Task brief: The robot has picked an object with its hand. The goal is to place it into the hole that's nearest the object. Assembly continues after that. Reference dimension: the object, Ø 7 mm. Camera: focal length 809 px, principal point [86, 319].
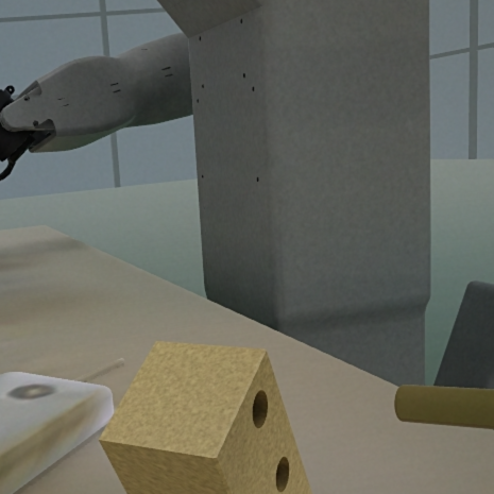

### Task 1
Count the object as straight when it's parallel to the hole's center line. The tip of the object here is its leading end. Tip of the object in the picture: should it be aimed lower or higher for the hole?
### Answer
higher

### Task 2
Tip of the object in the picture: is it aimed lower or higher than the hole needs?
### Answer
lower

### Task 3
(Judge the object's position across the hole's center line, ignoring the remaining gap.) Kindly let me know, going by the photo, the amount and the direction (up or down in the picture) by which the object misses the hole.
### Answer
Up, 4.3 mm

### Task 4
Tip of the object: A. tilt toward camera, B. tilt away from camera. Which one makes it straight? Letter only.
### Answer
A

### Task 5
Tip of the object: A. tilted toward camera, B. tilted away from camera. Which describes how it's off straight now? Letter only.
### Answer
B

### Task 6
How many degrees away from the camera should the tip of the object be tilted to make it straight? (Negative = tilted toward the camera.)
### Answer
-11°

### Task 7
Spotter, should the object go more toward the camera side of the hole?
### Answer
No

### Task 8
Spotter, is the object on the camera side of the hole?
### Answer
Yes

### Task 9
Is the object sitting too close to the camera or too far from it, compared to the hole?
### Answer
Too close
